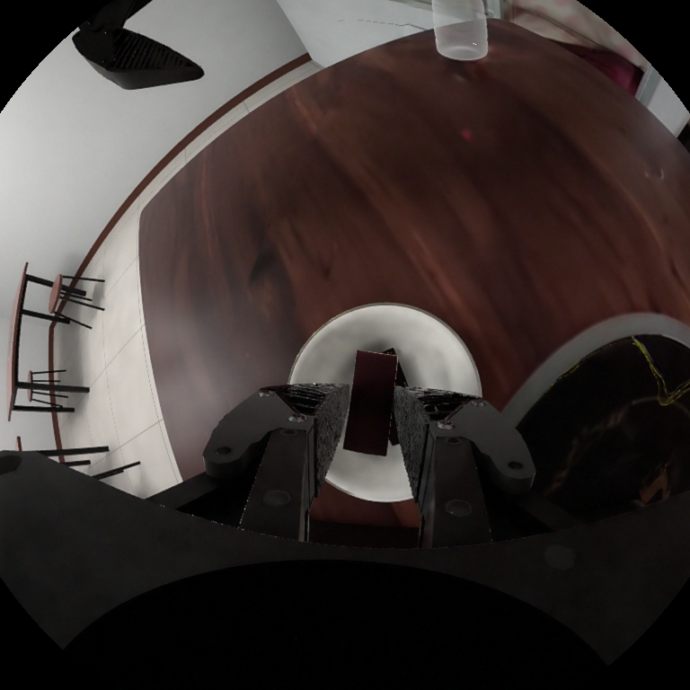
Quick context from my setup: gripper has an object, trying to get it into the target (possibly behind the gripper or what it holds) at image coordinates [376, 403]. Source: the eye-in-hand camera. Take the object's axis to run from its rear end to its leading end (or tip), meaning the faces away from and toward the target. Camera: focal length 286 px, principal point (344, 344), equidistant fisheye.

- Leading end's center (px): (371, 402)
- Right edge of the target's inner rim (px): (474, 402)
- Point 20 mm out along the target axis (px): (367, 406)
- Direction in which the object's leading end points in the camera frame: [0.08, 0.26, 0.96]
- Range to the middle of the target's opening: 15.3 cm
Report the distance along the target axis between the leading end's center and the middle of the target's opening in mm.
Can't tell exactly from nearly end-on: roughly 4 to 20 mm. A look from the side would settle it.
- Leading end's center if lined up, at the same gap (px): (373, 404)
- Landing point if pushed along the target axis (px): (375, 401)
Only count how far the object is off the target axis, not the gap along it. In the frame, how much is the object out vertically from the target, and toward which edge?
1 mm, toward the top edge
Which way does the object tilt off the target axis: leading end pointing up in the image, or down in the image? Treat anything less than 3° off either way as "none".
Down
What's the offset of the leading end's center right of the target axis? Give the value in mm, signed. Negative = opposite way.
-1
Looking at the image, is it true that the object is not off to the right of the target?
Yes
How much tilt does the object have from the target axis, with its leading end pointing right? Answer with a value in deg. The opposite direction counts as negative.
-14
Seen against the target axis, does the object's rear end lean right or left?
Right
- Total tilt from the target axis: 16°
